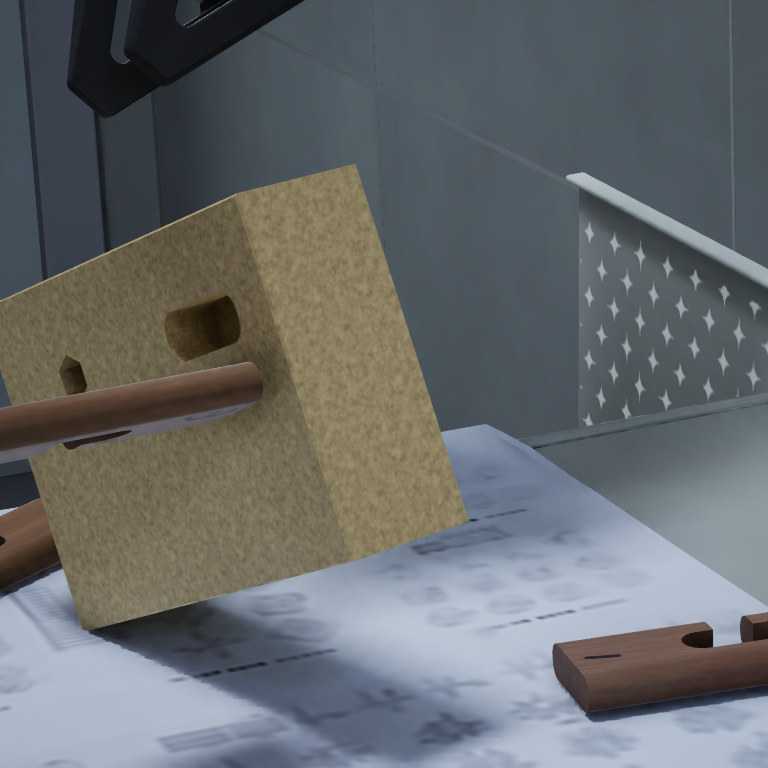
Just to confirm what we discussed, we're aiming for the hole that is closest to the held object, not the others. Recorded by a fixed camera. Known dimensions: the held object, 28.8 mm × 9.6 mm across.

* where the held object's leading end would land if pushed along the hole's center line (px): [252, 385]
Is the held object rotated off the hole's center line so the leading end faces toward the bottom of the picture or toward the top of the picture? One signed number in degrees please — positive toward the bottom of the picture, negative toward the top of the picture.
5
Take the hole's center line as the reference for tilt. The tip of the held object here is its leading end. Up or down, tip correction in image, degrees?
Up 5°
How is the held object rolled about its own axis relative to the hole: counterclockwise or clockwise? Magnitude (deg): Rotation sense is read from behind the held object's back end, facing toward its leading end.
3 degrees counterclockwise
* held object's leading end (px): [231, 392]
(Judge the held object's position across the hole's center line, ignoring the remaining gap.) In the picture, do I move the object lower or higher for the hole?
Move it higher in the picture.
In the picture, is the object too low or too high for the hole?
It's too low in the picture.
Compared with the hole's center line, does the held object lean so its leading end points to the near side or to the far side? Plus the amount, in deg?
3 degrees to the near side
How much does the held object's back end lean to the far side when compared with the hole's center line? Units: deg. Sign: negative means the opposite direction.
3
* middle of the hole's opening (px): [201, 327]
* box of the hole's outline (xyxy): [165, 292, 239, 362]
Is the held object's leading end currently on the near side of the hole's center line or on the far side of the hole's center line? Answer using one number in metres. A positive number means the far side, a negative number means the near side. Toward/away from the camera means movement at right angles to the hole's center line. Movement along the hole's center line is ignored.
-0.0136
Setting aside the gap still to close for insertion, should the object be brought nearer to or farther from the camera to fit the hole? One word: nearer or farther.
farther
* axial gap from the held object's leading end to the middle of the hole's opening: 0.0063 m
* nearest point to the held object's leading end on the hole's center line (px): [180, 333]
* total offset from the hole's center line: 0.0215 m
